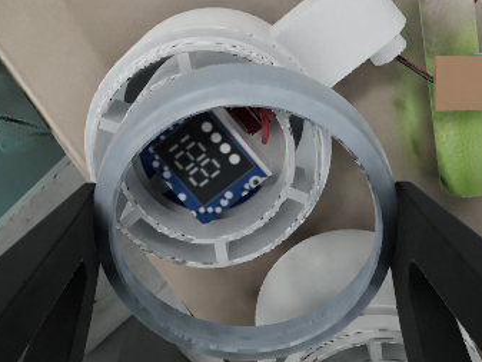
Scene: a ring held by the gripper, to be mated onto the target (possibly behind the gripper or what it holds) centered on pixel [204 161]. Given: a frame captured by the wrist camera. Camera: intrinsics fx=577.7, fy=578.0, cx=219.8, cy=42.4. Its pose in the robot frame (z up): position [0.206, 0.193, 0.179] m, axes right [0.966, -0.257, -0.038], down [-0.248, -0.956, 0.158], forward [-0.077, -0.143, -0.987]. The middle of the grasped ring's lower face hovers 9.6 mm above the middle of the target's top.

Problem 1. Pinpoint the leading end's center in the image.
[243, 204]

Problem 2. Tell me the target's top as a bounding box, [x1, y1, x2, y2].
[88, 45, 321, 268]

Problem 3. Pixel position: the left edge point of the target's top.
[87, 150]

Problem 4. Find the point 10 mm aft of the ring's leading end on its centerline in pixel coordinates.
[244, 230]

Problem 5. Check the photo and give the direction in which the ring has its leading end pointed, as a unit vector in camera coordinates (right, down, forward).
[0.03, -0.21, 0.98]

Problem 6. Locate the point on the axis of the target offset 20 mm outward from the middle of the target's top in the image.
[197, 199]

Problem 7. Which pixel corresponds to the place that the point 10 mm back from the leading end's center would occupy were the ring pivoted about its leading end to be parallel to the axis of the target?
[244, 227]

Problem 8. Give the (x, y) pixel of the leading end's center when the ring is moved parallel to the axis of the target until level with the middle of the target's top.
[243, 185]

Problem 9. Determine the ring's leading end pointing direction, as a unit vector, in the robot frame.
[0.01, 0.05, -1.00]

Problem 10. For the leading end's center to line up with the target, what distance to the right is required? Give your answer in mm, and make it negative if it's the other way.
-9

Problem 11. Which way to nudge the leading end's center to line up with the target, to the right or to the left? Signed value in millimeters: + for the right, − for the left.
-9

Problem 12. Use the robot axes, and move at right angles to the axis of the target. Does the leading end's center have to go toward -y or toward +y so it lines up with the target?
+y

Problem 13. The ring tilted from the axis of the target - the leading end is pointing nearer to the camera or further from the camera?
nearer

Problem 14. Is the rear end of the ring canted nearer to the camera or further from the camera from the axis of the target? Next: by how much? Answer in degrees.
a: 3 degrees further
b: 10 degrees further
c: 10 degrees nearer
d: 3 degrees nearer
a

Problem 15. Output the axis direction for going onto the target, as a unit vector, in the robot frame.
[0.00, 0.00, -1.00]

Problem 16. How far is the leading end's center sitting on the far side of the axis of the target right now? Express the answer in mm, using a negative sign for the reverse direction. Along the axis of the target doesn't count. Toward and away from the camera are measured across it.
5

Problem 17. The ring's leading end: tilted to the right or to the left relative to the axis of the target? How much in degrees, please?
left, 1 degree
